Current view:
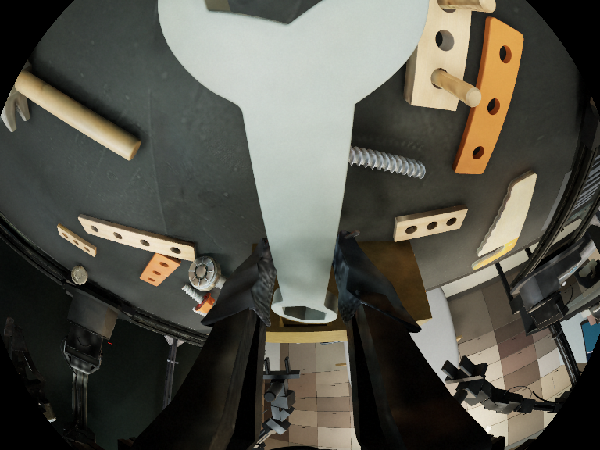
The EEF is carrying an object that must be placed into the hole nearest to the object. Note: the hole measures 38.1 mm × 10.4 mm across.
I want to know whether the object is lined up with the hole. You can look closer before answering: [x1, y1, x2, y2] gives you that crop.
[150, 140, 430, 420]
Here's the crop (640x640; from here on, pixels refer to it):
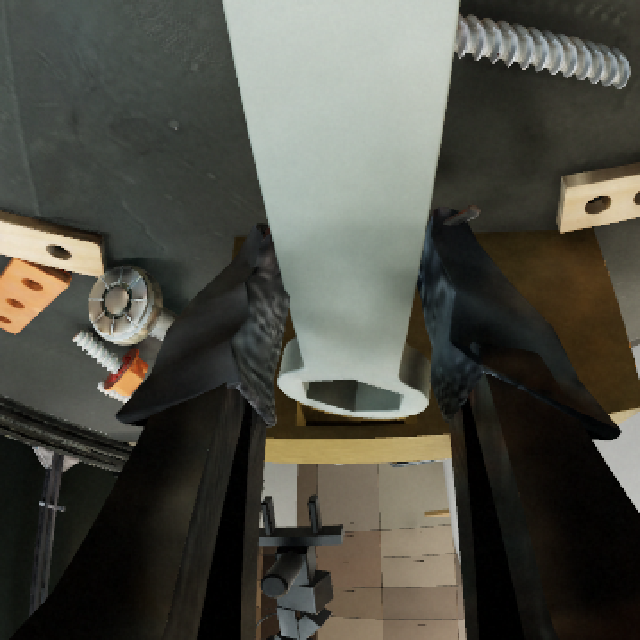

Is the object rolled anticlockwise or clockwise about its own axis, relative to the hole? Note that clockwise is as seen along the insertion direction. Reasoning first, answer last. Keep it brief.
Across its leading end, its midline runs from [330, 397] to [381, 403]
Matched to the hole, that would run from [329, 401] to [382, 399]
So it's rolled about 10° clockwise
=> Clockwise

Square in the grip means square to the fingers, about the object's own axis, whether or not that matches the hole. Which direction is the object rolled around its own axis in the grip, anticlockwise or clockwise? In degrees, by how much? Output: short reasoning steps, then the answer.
Across its leading end, its midline runs from [330, 397] to [381, 403]
Square in the fingers, that would run from [329, 400] to [382, 400]
So it's rolled about 8° clockwise
=> 8° clockwise

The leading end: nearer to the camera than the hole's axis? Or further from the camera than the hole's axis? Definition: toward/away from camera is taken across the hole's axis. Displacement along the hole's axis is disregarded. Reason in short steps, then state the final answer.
Leading end at [355, 400], hole at [356, 410]
Gap along the axis ≈ 19.4 mm
Pushed straight in, it lands at [355, 417]
Its miss has a component of 7.1 px nearer to the camera
Scale that way ≈ 2.95 px/mm
Offset = 7.1 / 2.95 = 2.4 mm
=> Nearer

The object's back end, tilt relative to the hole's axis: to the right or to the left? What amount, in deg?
1° left

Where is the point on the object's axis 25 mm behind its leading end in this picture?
[354, 370]

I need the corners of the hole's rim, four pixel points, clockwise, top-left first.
[297, 395], [414, 393], [417, 423], [296, 426]

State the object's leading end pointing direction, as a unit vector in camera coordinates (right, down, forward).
[0.03, 0.65, 0.76]

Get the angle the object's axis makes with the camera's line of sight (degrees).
17

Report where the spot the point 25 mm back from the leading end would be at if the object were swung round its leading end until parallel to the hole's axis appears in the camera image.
[357, 371]

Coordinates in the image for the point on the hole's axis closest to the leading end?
[357, 392]

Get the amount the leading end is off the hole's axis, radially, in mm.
2.4
